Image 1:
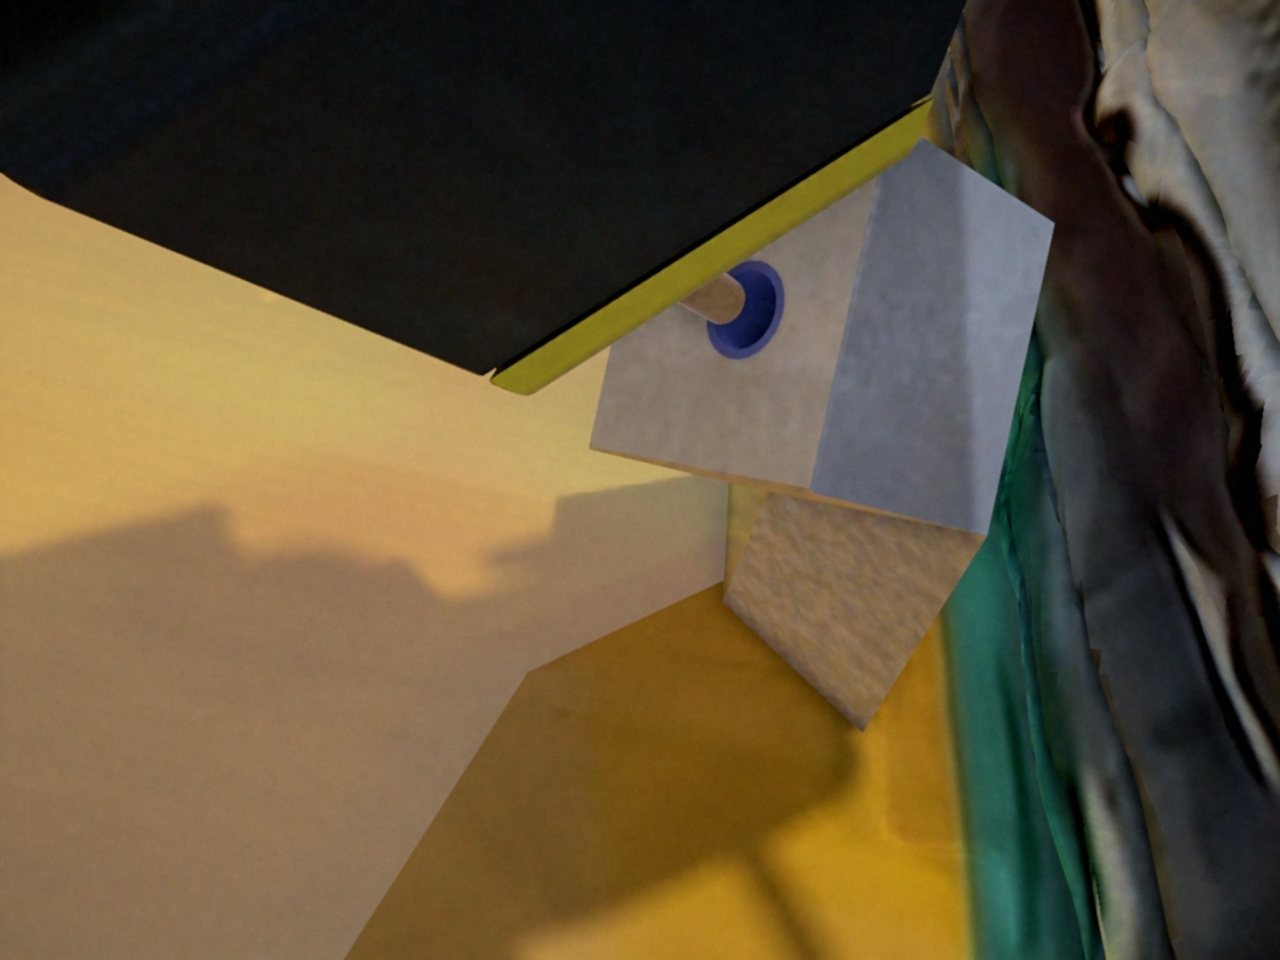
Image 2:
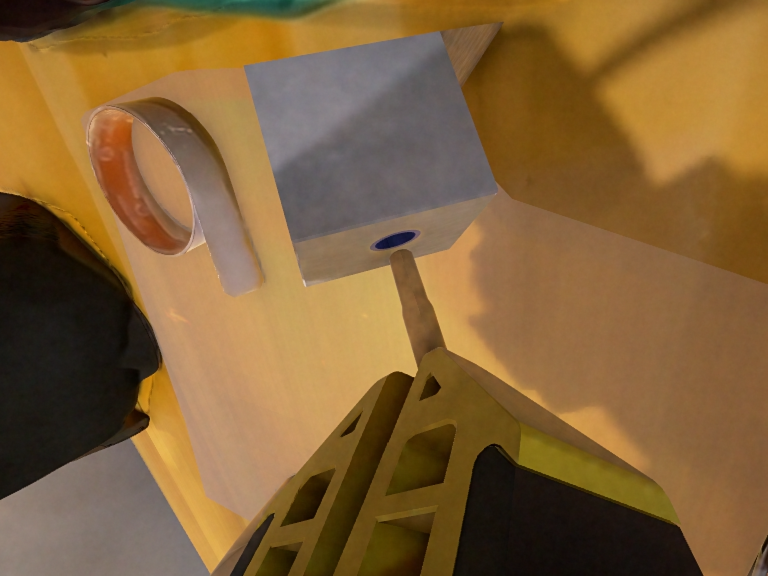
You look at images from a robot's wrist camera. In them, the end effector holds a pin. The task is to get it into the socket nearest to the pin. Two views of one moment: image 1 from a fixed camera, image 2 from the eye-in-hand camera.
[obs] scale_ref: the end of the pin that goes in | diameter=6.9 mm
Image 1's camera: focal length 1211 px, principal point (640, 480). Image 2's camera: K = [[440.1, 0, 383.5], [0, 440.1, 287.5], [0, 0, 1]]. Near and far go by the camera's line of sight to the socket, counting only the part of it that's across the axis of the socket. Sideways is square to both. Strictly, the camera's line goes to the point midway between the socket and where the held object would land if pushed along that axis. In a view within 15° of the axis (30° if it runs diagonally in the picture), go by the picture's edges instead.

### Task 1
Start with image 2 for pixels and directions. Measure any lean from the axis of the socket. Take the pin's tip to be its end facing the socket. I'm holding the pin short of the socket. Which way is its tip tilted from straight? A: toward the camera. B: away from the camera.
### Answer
B
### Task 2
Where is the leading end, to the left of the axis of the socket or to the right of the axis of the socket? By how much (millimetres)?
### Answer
0 mm
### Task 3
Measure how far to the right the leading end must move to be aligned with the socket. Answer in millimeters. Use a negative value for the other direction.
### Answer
0
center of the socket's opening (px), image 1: (744, 309)
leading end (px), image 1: (726, 303)
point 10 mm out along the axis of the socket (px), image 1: (688, 287)
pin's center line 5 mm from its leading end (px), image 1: (706, 290)
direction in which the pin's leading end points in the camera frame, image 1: [0.52, 0.17, 0.84]
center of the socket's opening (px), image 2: (395, 240)
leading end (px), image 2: (399, 254)
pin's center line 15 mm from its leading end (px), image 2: (418, 313)
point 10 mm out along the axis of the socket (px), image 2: (408, 281)
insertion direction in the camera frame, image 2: [-0.29, -0.94, 0.18]
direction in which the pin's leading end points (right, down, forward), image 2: [-0.25, -0.88, 0.39]
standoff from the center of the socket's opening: 3 mm
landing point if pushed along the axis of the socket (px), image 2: (395, 240)
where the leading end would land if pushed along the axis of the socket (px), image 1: (744, 310)
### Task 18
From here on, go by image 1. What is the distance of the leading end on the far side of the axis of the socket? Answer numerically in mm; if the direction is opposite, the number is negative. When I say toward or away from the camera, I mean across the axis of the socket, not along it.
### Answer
0
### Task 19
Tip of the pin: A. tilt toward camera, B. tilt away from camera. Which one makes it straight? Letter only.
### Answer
A
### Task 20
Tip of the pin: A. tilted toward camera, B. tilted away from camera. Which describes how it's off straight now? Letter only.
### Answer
B
